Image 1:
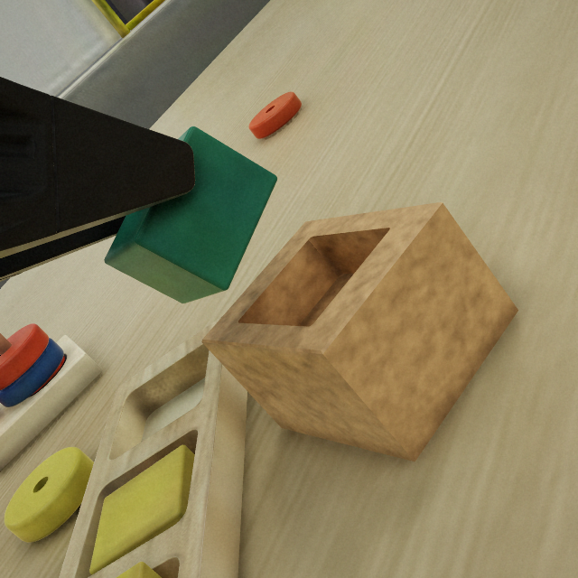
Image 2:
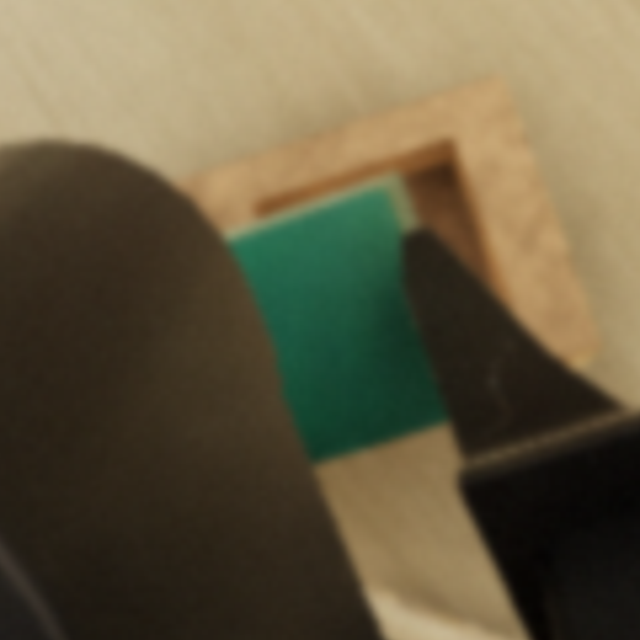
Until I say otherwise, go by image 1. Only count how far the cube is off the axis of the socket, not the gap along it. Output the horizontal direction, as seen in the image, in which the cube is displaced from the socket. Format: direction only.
left
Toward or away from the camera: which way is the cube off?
Away from the camera
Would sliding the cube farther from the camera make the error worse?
Yes
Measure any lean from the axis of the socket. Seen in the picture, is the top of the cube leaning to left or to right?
left
